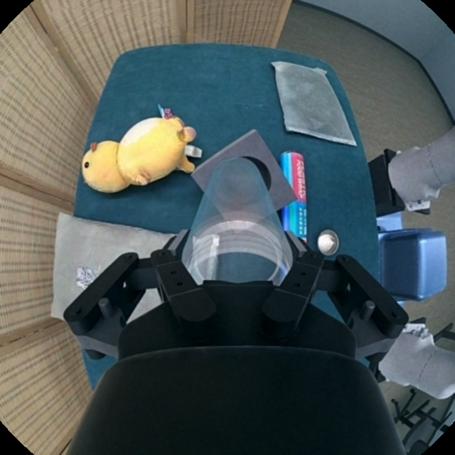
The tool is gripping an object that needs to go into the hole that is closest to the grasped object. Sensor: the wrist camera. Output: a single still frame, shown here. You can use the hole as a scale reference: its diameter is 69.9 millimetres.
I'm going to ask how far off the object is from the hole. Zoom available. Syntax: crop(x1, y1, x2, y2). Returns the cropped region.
crop(130, 100, 370, 340)
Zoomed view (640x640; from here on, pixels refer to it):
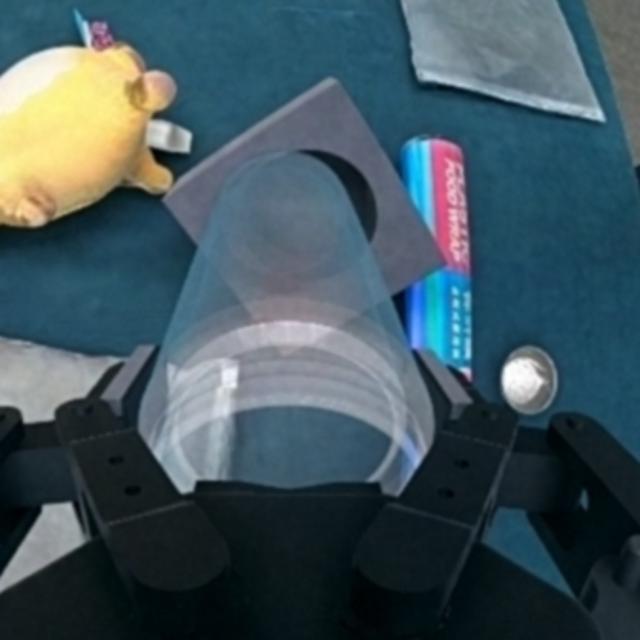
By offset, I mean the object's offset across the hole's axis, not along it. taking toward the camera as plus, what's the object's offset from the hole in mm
+4 mm
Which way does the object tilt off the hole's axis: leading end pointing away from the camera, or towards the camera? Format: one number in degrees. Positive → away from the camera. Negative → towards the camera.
-1
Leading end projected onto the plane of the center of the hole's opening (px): [283, 211]
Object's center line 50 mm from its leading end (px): [283, 250]
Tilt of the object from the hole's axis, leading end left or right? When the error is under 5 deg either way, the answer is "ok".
ok
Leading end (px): [282, 214]
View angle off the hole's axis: 17 deg
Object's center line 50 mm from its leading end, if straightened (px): [282, 248]
